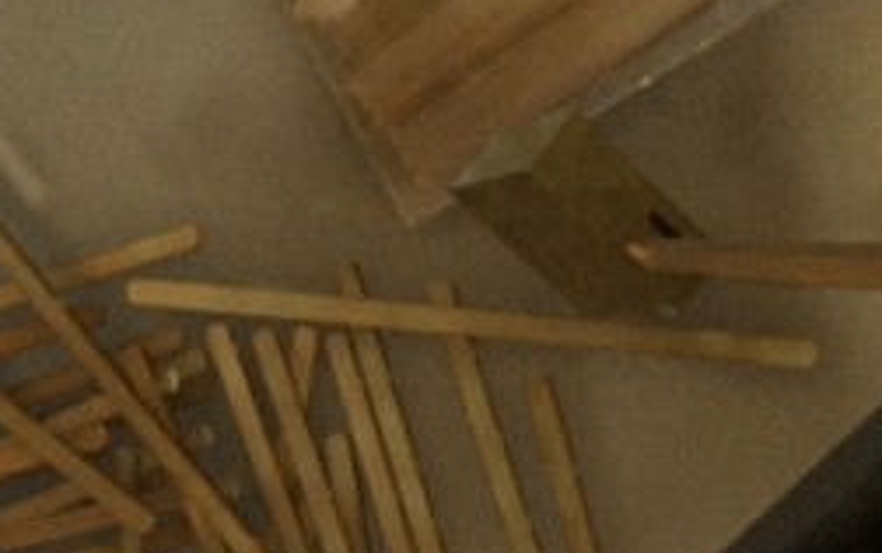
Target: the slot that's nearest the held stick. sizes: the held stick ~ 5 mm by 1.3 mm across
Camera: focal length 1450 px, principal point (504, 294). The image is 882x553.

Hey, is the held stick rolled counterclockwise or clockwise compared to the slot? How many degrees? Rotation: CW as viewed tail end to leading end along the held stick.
Counterclockwise, 0.4°
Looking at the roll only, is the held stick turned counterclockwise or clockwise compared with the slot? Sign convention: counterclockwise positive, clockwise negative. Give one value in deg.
0.4
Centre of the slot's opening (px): (664, 228)
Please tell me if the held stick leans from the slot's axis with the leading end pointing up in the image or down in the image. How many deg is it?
Up, 2.1°
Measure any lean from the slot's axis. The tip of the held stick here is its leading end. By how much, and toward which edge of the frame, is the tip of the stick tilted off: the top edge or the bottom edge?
2.1° toward the top edge
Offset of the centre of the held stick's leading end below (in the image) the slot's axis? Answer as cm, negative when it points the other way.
0.30
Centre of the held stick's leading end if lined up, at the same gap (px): (668, 228)
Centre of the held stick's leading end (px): (639, 254)
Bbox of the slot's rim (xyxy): [646, 209, 683, 248]
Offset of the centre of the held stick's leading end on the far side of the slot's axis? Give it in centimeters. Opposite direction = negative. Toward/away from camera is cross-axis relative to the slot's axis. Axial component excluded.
-0.49
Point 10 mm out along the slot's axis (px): (700, 224)
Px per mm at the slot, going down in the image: 7.2
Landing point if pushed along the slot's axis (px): (636, 254)
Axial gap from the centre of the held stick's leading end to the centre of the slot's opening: 0.11 cm
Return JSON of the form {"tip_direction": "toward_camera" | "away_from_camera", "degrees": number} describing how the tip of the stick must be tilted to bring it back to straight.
{"tip_direction": "toward_camera", "degrees": 12.6}
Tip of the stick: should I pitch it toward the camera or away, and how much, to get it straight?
Toward, 12.6°
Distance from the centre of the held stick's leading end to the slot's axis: 0.58 cm
